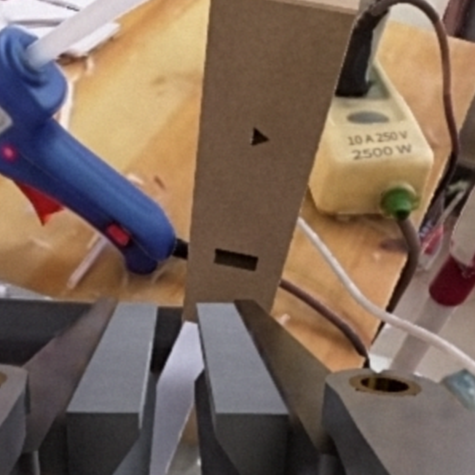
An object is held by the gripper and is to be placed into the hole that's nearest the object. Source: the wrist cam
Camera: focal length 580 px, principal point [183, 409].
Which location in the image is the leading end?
[202, 329]
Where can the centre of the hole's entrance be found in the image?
[235, 260]
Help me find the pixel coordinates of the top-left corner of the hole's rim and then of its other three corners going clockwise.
[215, 248], [258, 257], [255, 271], [213, 263]
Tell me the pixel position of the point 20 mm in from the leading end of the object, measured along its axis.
[174, 394]
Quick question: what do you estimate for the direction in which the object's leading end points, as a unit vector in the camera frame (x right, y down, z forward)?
[0.31, -0.77, 0.57]
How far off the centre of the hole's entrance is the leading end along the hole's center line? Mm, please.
20.6 mm
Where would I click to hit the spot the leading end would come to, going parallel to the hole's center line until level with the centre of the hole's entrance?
[219, 266]
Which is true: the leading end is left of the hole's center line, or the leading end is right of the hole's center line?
left
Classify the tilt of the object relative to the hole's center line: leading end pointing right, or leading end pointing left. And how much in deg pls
6° right
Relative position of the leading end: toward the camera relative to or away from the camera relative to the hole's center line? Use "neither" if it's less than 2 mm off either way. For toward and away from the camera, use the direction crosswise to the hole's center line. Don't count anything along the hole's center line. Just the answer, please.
away
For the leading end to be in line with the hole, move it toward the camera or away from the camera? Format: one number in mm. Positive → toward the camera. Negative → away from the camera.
3.3
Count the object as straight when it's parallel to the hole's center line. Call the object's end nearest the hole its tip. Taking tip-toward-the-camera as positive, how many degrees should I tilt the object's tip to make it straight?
4 degrees
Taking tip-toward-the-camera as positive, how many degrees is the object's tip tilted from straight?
-4 degrees
